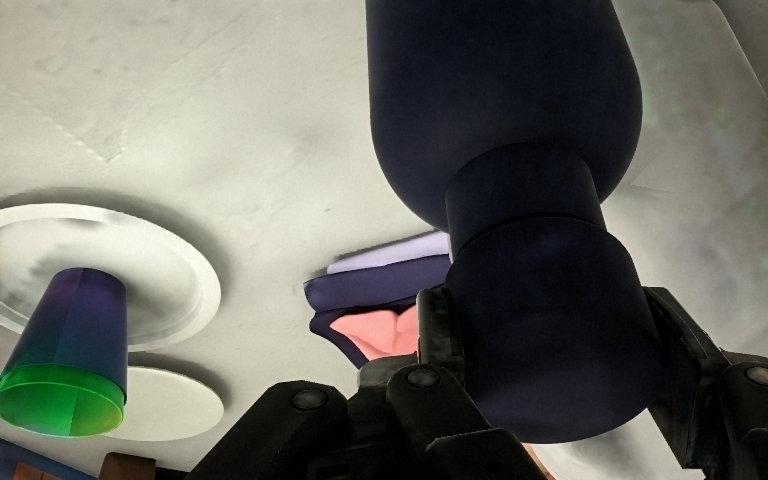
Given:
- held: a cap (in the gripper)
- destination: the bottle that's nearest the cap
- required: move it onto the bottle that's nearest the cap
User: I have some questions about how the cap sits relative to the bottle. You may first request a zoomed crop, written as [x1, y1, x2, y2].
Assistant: [360, 120, 710, 470]
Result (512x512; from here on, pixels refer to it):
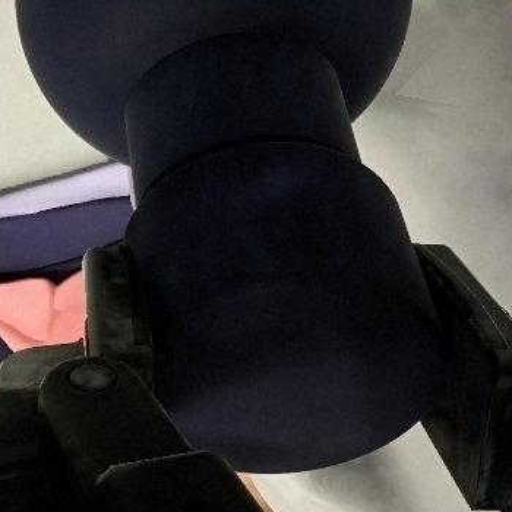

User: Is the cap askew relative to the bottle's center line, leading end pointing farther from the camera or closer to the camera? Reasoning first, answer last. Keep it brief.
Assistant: If it were straight, the cap would be seen about 57° from end-on
It's seen about 47° from end-on
Its rear end leans 57 - 47 = 10° closer to the camera, so its leading end points farther from the camera
Final answer: Farther

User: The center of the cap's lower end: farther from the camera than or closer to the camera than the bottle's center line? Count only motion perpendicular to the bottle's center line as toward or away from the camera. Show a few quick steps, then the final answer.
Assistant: Leading end at [259, 244], bottle at [251, 208]
Gap along the axis ≈ 8.4 mm
Pushed straight on, it lands at [250, 200]
Its miss has a component of 8.3 px closer to the camera
Scale that way ≈ 3.65 px/mm
Offset = 8.3 / 3.65 = 2.3 mm
Final answer: Closer

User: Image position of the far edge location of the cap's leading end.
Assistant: [276, 331]

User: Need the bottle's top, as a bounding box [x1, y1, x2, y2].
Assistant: [136, 134, 367, 271]

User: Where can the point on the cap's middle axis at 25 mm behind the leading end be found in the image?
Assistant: [285, 375]

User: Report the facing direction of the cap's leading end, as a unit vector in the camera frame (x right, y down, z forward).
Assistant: [0.00, -0.67, 0.74]

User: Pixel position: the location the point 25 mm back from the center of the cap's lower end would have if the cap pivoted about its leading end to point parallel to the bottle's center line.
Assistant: [288, 391]
